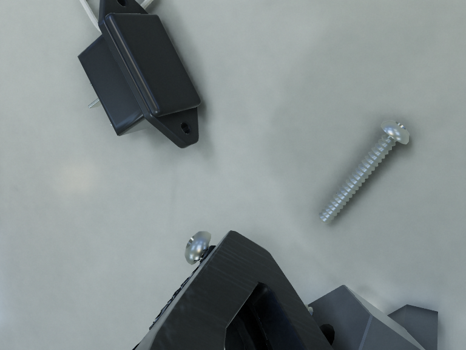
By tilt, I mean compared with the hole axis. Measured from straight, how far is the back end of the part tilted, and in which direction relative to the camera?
5°, away from the camera

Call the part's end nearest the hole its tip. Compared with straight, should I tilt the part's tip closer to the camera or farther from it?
Farther from the camera.

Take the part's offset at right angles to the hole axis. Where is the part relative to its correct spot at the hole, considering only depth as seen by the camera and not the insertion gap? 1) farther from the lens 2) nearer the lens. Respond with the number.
1

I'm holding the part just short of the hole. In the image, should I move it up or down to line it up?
down
